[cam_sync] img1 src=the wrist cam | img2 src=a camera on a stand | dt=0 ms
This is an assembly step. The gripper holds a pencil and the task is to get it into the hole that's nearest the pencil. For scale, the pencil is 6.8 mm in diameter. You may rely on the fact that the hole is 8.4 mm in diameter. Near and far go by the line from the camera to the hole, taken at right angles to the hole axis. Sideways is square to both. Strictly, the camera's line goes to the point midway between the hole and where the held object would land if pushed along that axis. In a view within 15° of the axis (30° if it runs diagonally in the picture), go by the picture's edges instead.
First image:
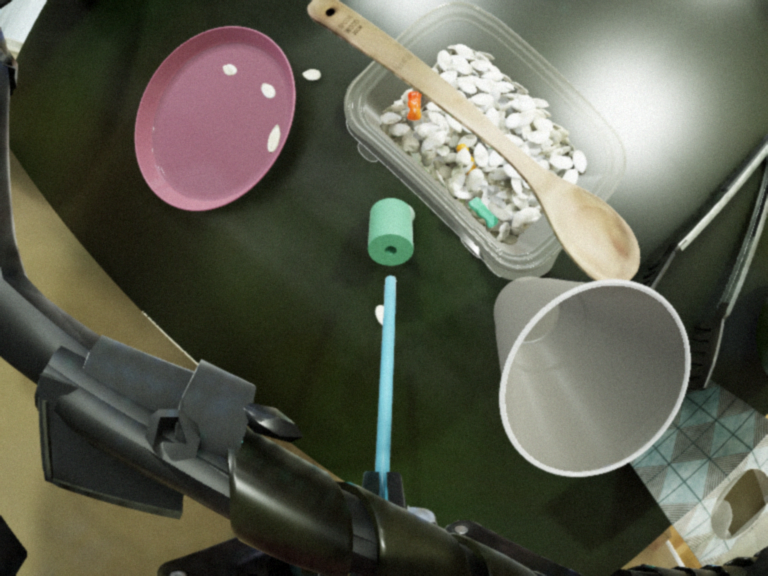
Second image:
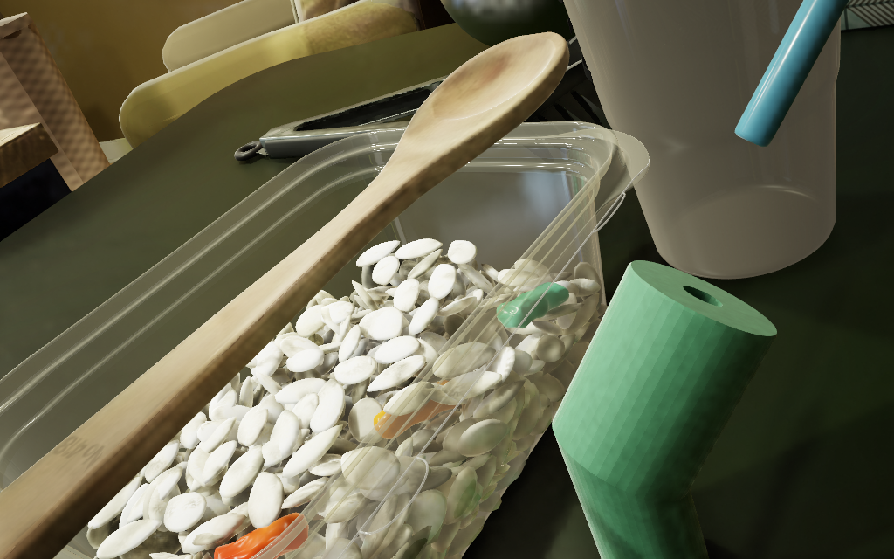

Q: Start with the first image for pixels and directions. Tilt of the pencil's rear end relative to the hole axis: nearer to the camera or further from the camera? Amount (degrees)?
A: 1° further
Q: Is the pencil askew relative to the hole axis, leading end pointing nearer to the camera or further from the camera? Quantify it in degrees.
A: 1° nearer
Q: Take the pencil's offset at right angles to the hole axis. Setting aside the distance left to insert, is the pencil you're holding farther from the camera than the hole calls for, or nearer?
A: Nearer
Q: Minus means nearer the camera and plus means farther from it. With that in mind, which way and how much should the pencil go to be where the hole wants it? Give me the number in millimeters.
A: +6.1 mm
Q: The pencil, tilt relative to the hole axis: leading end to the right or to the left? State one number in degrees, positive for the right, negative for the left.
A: 1
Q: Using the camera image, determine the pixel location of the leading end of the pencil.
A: (390, 278)
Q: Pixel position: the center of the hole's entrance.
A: (390, 250)
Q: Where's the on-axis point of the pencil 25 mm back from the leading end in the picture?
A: (389, 311)
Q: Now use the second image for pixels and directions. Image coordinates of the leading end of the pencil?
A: (749, 141)
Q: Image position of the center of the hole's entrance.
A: (702, 296)
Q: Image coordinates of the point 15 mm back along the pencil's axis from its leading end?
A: (791, 64)
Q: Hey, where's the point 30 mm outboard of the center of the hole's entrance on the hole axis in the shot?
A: (776, 155)
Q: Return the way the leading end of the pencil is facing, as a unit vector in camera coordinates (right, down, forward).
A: [-0.38, 0.87, 0.33]
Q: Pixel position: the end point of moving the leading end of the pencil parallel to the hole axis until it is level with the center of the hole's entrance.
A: (675, 286)
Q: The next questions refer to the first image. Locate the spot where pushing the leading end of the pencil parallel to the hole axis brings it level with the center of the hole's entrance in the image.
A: (391, 244)
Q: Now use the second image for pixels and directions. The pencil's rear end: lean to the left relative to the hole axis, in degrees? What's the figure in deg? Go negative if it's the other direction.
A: -1
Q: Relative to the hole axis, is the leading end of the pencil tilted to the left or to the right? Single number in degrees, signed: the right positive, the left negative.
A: -1
